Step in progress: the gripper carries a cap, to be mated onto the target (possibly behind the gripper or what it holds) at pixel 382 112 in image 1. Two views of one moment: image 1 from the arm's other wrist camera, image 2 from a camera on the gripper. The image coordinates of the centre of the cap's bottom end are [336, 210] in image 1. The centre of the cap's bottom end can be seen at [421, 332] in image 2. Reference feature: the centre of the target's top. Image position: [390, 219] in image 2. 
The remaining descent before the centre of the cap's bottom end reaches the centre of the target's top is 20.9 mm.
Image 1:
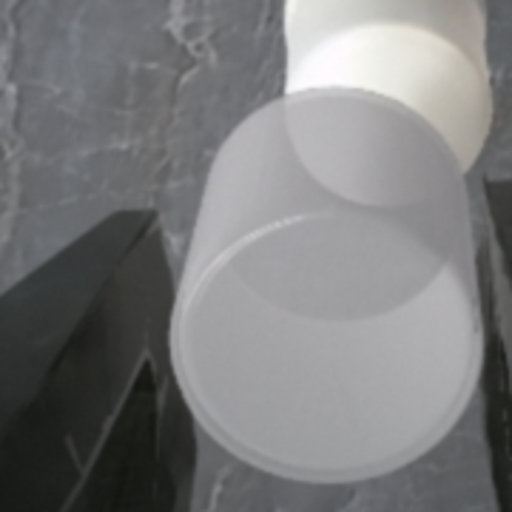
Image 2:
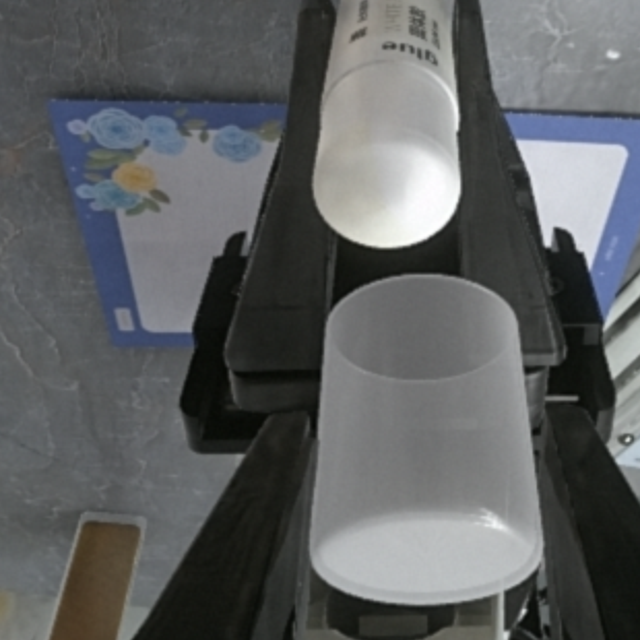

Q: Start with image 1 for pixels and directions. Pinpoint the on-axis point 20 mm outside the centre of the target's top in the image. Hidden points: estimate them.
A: [381, 186]
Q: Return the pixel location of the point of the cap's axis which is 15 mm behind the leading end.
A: [331, 280]
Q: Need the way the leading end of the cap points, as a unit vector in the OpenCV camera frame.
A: [0.03, -0.34, 0.94]
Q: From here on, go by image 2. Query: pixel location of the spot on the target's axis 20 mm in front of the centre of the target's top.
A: [388, 334]
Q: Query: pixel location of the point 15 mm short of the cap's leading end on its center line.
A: [424, 444]
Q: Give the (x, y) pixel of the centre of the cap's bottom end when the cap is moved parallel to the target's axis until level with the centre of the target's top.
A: [418, 211]
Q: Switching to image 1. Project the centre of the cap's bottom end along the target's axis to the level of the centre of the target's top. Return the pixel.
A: [342, 129]
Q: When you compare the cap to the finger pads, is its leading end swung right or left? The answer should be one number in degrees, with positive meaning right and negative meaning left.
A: 1
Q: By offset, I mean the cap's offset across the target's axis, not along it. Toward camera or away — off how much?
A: 2.3 mm away from the camera.
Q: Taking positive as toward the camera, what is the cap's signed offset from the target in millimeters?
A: -2.3 mm
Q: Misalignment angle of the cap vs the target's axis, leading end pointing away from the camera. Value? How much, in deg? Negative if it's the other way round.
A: 0
